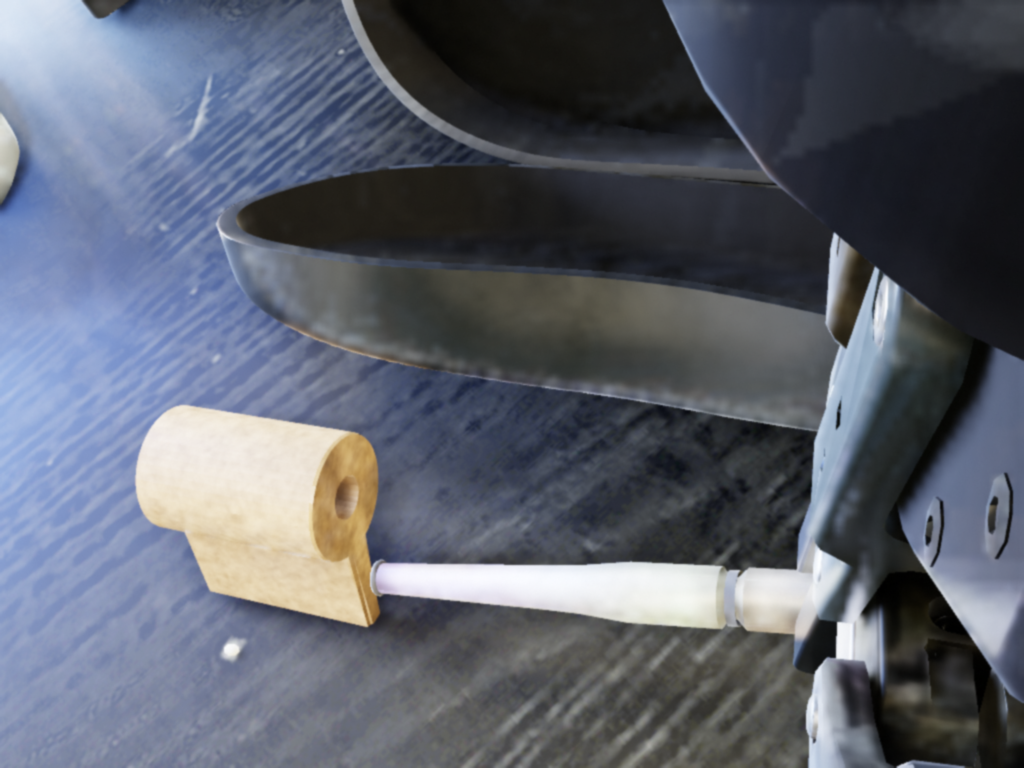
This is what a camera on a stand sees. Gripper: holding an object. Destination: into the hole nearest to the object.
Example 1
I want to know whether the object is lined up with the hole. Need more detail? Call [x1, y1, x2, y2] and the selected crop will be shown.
[270, 430, 570, 730]
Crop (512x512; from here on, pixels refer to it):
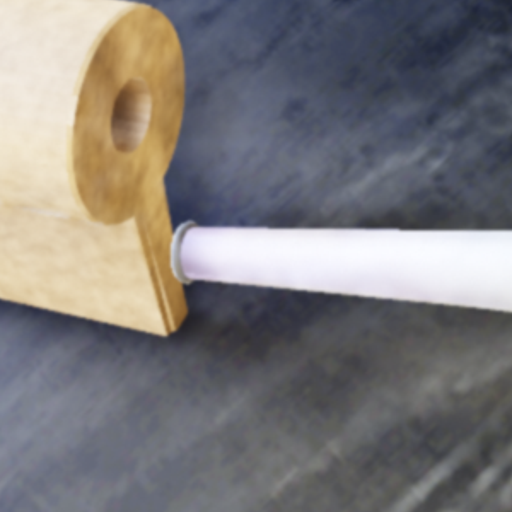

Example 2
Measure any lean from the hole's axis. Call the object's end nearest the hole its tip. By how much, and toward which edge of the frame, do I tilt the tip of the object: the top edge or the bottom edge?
7° toward the top edge

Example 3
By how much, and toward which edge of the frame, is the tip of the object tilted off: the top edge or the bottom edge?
7° toward the bottom edge

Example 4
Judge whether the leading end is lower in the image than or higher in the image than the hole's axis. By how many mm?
12.3 mm lower

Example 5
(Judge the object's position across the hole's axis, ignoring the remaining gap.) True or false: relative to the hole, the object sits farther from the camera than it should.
False

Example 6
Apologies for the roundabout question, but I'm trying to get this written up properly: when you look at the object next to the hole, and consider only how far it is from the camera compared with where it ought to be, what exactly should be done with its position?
Move it farther from the camera
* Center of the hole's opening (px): (131, 115)
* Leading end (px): (184, 252)
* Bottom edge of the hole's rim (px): (122, 155)
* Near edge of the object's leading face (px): (169, 250)
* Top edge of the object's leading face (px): (187, 220)
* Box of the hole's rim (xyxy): [110, 76, 151, 154]
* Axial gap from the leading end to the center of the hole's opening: 10.0 mm
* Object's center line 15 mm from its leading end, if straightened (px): (320, 280)
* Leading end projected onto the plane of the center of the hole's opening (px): (97, 233)
